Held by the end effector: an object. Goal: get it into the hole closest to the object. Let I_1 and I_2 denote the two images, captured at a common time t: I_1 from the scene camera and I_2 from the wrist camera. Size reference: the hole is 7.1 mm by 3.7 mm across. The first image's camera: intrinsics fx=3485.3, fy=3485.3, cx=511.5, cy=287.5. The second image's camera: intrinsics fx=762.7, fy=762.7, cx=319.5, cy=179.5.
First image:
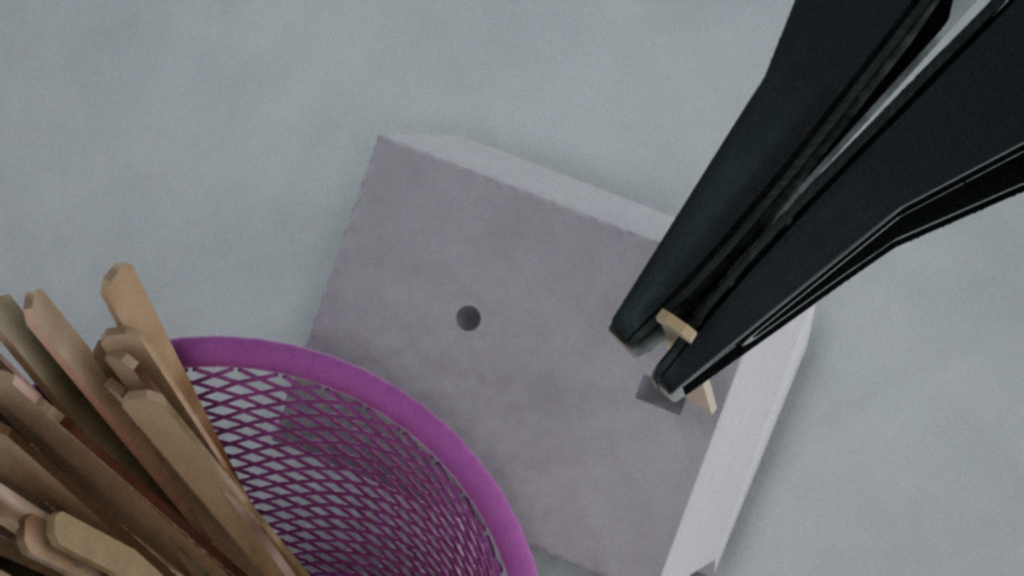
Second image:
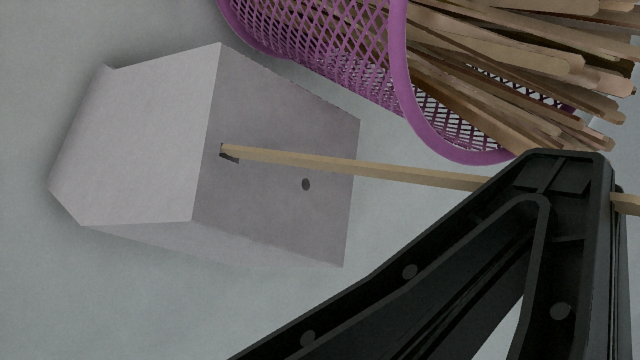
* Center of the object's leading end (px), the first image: (701, 403)
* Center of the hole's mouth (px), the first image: (661, 394)
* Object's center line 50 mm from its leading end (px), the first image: (690, 371)
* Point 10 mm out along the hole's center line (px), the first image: (647, 399)
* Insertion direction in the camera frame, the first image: [0.24, -0.04, 0.97]
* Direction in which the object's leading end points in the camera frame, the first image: [0.08, 0.12, 0.99]
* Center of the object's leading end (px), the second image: (225, 150)
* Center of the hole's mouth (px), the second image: (229, 153)
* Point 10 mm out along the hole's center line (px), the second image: (257, 149)
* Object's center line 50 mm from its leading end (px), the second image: (364, 168)
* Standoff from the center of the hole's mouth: 5.7 mm
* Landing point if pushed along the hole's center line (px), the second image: (210, 152)
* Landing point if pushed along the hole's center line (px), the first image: (708, 400)
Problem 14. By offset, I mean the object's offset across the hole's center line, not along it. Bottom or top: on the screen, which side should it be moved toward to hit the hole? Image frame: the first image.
top
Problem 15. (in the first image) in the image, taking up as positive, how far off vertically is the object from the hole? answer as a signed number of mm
-0.7 mm
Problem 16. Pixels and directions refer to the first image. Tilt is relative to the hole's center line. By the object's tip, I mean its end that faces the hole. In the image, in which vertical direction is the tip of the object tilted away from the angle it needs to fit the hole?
Down
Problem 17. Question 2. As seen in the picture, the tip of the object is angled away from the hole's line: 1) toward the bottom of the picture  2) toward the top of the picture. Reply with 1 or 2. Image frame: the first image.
1
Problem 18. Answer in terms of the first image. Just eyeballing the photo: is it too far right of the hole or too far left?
It's too far right.
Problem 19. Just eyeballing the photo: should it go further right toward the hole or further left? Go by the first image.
It should go further left.
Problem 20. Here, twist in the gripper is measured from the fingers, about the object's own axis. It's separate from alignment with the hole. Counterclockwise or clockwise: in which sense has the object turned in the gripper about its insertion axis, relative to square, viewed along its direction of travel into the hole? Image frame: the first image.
Counterclockwise
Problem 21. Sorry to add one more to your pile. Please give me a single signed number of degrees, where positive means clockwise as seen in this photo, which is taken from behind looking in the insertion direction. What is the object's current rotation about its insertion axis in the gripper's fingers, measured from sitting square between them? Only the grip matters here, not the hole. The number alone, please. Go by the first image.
-9
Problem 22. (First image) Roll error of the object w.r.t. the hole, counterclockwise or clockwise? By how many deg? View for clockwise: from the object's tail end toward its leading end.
Clockwise, 13°
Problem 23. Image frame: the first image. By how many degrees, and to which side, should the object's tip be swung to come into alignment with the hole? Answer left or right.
9 degrees, right
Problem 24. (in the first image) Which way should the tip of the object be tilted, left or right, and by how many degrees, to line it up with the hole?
Right, 9 degrees
